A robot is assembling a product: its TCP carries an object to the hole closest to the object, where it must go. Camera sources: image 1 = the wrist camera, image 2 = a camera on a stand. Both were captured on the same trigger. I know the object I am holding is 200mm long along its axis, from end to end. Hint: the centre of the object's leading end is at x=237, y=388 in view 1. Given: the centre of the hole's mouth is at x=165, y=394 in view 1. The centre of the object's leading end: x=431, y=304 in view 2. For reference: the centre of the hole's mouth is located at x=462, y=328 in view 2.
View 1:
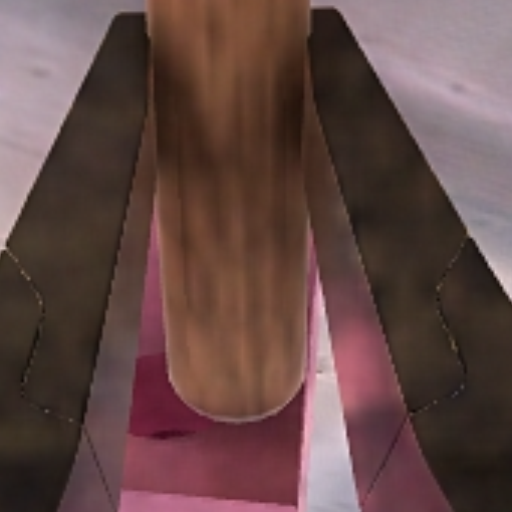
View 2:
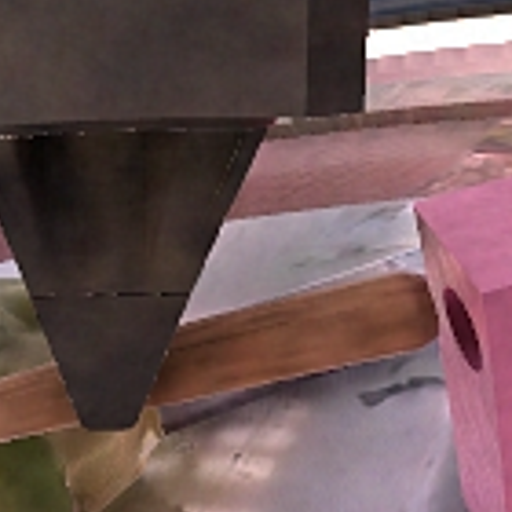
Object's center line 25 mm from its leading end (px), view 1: x=234, y=294
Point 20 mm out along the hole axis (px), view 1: x=155, y=313
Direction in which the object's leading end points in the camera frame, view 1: [0.02, 0.72, 0.70]
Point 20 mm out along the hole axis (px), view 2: x=367, y=357
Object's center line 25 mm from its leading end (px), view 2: x=316, y=330
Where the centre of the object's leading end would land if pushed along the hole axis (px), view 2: x=442, y=301
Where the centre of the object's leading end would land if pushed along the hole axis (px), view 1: x=237, y=397

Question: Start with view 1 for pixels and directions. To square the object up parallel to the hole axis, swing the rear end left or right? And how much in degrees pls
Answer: Left, 0.5°

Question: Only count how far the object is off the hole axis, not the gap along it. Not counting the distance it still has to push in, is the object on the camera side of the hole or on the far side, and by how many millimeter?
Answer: On the camera side, 2.1 mm.

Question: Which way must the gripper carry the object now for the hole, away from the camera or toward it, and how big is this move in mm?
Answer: Away from the camera, 2.1 mm.

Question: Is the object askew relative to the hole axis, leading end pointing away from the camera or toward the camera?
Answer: Away
